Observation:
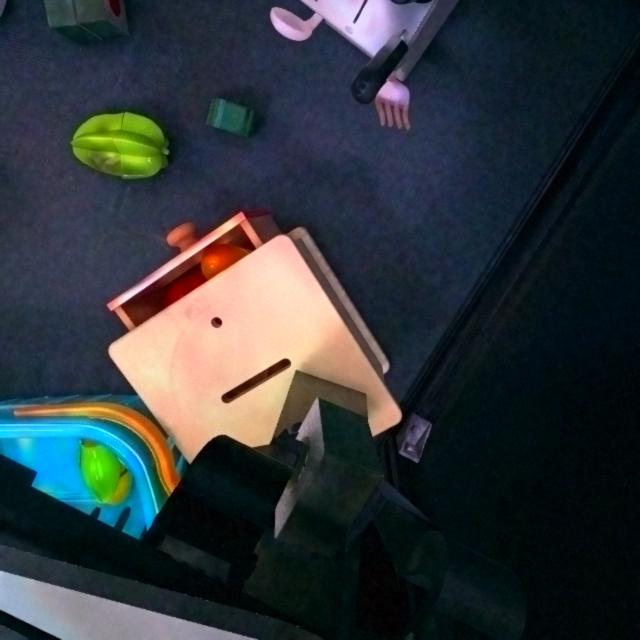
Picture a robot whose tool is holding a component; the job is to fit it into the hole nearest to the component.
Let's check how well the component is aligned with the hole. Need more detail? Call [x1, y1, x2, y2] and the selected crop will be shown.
[160, 360, 440, 640]
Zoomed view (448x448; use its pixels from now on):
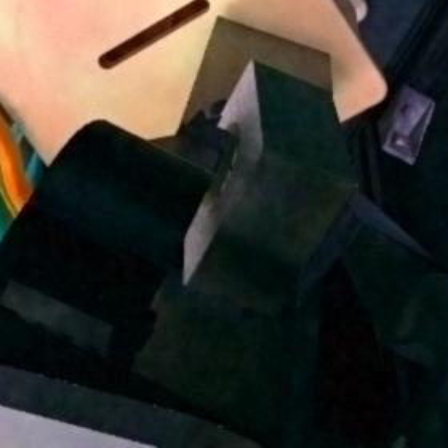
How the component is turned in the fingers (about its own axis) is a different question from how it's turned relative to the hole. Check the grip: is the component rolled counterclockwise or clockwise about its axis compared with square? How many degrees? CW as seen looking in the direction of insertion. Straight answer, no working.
10.3° counterclockwise
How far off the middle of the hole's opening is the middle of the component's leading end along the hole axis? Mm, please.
5.5 mm
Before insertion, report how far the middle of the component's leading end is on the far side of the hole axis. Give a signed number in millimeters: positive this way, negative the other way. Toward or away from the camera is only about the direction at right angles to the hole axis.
-2.2
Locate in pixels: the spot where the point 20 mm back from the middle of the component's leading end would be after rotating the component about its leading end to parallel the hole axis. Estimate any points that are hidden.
(253, 169)
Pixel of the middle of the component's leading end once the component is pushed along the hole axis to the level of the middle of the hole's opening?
(219, 261)
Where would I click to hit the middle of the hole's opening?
(219, 255)
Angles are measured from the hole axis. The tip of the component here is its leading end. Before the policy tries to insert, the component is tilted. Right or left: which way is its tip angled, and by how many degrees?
Left, 8.4 degrees
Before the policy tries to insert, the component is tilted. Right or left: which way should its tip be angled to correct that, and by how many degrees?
Right, 8.4 degrees
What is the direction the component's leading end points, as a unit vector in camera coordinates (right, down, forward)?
[-0.45, 0.85, 0.28]
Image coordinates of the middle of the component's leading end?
(226, 242)
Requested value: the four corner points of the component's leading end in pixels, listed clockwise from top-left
(186, 176), (261, 204), (274, 321), (182, 290)
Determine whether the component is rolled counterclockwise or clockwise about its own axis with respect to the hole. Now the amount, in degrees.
9.3° counterclockwise
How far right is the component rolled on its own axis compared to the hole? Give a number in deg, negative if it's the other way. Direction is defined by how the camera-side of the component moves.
9.3
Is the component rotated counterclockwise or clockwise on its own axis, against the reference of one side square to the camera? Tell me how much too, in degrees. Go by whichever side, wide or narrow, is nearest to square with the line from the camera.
22.1° counterclockwise
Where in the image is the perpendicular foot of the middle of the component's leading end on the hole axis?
(227, 236)
